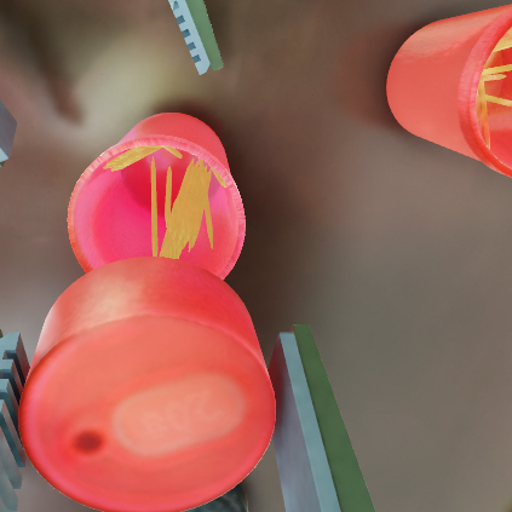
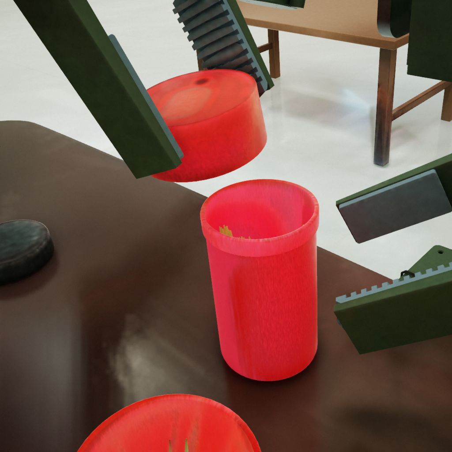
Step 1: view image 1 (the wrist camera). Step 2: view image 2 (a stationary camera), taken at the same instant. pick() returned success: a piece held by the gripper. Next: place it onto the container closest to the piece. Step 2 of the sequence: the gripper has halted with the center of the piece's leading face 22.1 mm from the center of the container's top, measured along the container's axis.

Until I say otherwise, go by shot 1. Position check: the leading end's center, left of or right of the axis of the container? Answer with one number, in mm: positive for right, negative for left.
5.1

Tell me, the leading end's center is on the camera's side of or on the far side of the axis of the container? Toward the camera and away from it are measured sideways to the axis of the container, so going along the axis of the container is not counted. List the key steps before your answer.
Shot 1: leading end at (149, 353), container at (155, 227)
Shot 2: leading end at (204, 147), container at (258, 207)
Let g be the gap along the axis, d the offset away from shot 1's camera, and s the offset to the right in shot 1
s ≈ 5.1 mm
In shot 1 it looks 29.3 mm out along the axis: 0.34 g + 0.94 d - 0.05 s = 29.3
In shot 2 it looks 25.6 mm out along the axis: 0.85 g + 0.37 d - 0.37 s = 25.6
Solving: g = 22.1 mm, d = 23.4 mm
Final answer: far side

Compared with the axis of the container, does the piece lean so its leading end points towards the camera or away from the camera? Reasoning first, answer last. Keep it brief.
If it were straight, the piece would be seen about 34° from end-on
It's seen about 37° from end-on
Its back end leans 37 - 34 = 3° away from the camera, so its leading end points towards the camera
Final answer: towards

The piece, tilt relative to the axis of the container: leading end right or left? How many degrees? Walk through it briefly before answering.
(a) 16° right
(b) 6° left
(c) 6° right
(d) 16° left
Leading end at (149, 353)
20 mm back along its center line: (149, 416)
If it were straight, that would be at (139, 411)
The difference has a component of 11.2 px right
At about 5.02 px/mm, that's 11.2 / 5.02 = 2.2 mm
Its back end leans asin(2.2 / 20) = 6° that way, so its leading end points left
Final answer: b

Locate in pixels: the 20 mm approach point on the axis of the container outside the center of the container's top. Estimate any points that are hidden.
(148, 256)

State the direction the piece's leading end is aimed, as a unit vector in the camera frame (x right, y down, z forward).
[-0.07, -0.35, 0.94]

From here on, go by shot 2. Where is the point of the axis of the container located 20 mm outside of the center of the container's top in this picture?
(255, 162)

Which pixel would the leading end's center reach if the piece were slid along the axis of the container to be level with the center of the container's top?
(210, 194)

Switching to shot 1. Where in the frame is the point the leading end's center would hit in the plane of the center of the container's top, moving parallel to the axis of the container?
(157, 308)

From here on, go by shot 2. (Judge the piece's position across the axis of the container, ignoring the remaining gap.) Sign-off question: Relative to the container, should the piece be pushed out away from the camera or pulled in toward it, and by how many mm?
In toward the camera, 14.1 mm

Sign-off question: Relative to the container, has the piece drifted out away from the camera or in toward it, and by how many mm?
Out away from the camera, 14.1 mm

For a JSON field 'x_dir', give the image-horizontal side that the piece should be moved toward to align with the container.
right

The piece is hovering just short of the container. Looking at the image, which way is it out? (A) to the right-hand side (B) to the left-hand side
B

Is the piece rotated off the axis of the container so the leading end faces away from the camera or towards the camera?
away
